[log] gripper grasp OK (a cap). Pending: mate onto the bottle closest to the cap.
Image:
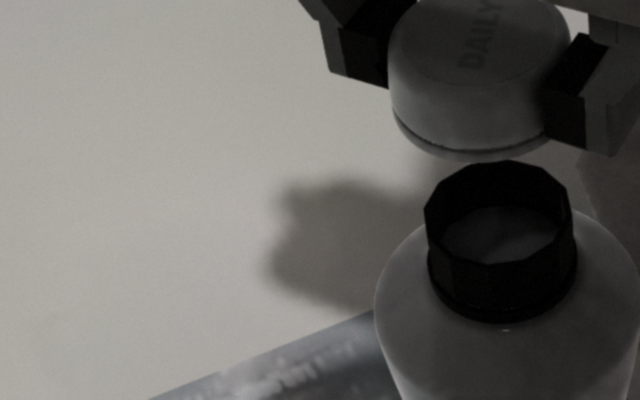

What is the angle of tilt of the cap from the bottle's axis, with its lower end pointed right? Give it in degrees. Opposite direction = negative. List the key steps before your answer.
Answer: Lower end at x=483, y=99
10 mm back along its center line: x=480, y=65
If it were straight, that would be at x=480, y=65
The difference has a component of 0.4 px right
At about 4.7 px/mm, that's 0.4 / 4.7 = 0.1 mm
Its rear end leans asin(0.1 / 10) = 1° that way, so its lower end points left
Answer: -1
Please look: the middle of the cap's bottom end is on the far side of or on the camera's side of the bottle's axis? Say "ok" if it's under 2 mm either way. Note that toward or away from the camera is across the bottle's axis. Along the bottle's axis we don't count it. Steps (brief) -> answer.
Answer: Lower end at x=483, y=99, bottle at x=496, y=212
Gap along the axis ≈ 31.9 mm
Pushed straight on, it lands at x=494, y=198
Its miss has a component of 14.0 px away from the camera
Scale that way ≈ 3.15 px/mm
Offset = 14.0 / 3.15 = 4.4 mm
Answer: far side
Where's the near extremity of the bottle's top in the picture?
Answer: x=503, y=268
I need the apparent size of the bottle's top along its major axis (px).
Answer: 148
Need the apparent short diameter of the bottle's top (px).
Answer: 108
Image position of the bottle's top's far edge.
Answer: x=491, y=159
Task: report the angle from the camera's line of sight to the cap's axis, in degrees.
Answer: 47
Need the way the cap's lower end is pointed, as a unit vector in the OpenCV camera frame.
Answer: [0.15, 0.68, 0.71]
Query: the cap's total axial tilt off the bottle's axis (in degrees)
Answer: 1
